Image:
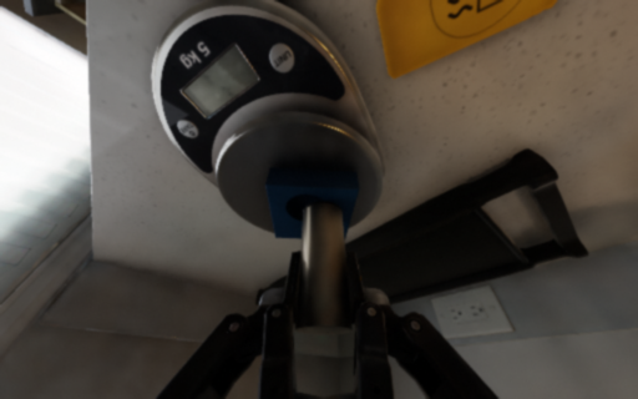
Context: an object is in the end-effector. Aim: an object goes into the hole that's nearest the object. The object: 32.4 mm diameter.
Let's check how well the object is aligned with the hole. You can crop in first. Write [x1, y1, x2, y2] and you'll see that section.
[210, 150, 410, 350]
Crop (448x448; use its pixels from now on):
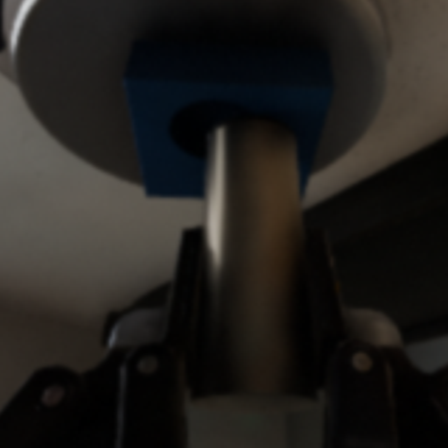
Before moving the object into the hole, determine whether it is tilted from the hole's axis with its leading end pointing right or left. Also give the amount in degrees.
Left, 1°
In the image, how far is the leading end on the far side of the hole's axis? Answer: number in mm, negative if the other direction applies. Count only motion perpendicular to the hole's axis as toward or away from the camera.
3
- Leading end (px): (251,142)
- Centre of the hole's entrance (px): (217,132)
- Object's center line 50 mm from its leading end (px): (252,279)
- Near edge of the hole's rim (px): (217,99)
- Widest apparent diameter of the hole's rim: 96 px
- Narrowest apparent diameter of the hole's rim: 61 px
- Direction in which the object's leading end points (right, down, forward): [0.00, -0.76, 0.65]
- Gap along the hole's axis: 2 mm
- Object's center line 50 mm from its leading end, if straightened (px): (250,276)
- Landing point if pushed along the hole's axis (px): (251,139)
